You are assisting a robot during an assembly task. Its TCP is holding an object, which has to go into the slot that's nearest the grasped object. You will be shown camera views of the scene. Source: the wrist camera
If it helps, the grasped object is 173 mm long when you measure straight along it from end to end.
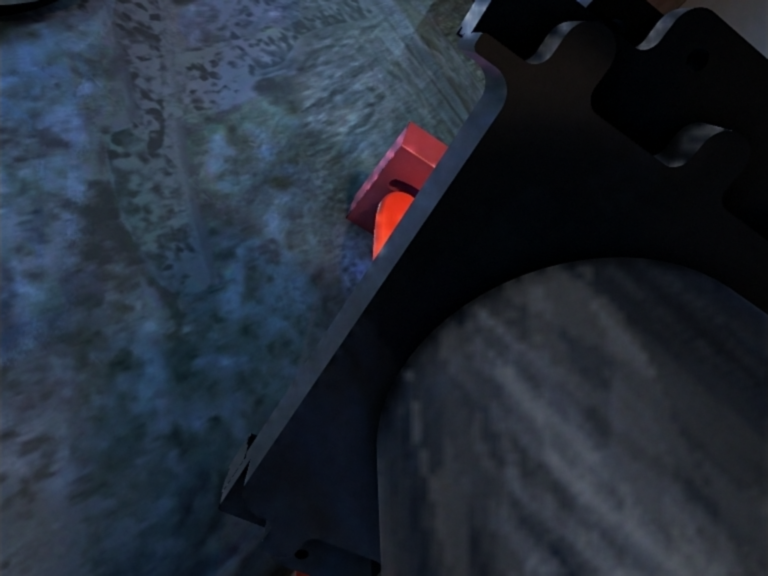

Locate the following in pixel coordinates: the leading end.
(407, 198)

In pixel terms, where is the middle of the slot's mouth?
(412, 194)

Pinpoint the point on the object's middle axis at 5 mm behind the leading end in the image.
(405, 205)

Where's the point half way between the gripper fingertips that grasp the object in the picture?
(384, 321)

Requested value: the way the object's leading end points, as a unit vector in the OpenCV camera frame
[0.14, -0.73, 0.67]

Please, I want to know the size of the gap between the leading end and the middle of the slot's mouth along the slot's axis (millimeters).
1.2 mm

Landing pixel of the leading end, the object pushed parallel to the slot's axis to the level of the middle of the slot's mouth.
(407, 197)

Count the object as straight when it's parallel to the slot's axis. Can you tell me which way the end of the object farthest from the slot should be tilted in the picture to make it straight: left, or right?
Left

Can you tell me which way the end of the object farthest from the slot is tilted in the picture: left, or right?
Right
